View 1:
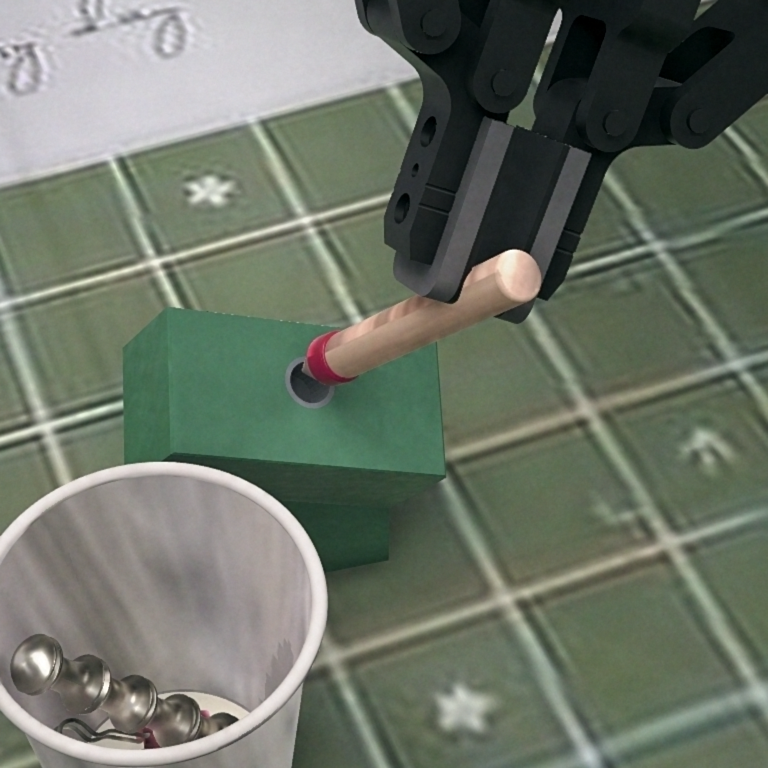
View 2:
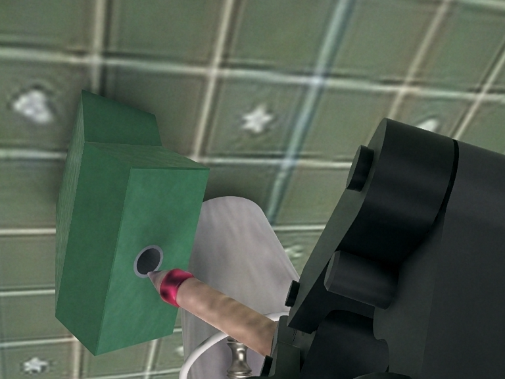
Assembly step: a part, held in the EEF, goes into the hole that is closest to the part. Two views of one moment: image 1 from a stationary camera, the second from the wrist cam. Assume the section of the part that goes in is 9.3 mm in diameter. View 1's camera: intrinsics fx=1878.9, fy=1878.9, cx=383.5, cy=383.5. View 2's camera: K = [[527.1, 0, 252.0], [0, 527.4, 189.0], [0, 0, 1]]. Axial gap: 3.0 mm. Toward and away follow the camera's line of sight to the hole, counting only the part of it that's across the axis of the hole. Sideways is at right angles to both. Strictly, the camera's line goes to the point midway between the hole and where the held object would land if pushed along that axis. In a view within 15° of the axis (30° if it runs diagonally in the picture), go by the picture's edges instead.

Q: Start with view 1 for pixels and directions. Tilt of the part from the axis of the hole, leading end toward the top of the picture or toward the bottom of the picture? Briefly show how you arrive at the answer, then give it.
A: Leading end at [303, 370]
50 mm back along its center line: [411, 323]
If it were straight, that would be at [403, 297]
The difference has a component of 25.9 px toward the bottom of the picture
At about 4.71 px/mm, that's 25.9 / 4.71 = 5.5 mm
Its back end leans asin(5.5 / 50) = 6° that way, so its leading end points toward the top of the picture
Answer: up

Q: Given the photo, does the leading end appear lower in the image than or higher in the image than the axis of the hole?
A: higher

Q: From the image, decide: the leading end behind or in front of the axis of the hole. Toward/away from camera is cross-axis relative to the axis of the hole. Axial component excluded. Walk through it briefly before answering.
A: View 1: leading end at [303, 370], hole at [310, 382]
View 2: leading end at [148, 272], hole at [148, 261]
Let g be the gap along the axis, d the offset away from view 1's camera, and s the offset downward in view 1
s ≈ -3.1 mm
In view 1 it looks 0.4 mm out along the axis: 0.52 g + 0.85 d + 0.01 s = 0.4
In view 2 it looks 2.3 mm out along the axis: 0.71 g - 0.66 d + 0.23 s = 2.3
Solving: g = 3.0 mm, d = -1.3 mm
Answer: in front

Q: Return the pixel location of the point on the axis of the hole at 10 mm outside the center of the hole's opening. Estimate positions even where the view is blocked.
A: [328, 369]

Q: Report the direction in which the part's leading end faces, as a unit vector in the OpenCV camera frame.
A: [-0.49, 0.19, 0.85]

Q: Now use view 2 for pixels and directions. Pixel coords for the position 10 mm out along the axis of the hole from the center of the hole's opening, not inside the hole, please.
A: [165, 273]

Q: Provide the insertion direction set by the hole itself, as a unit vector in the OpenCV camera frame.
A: [-0.71, -0.32, 0.63]

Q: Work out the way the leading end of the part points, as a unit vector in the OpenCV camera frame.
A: [-0.79, -0.29, 0.55]

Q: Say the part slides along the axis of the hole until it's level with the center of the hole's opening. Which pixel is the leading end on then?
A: [143, 269]

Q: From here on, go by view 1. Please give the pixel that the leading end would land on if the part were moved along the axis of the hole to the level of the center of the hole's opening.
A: [298, 374]

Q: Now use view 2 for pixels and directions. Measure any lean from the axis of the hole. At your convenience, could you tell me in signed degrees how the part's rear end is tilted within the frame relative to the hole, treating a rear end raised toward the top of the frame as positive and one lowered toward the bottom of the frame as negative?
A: +5°

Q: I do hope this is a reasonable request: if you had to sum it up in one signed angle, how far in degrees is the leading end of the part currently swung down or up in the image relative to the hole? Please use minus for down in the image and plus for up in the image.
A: -5°
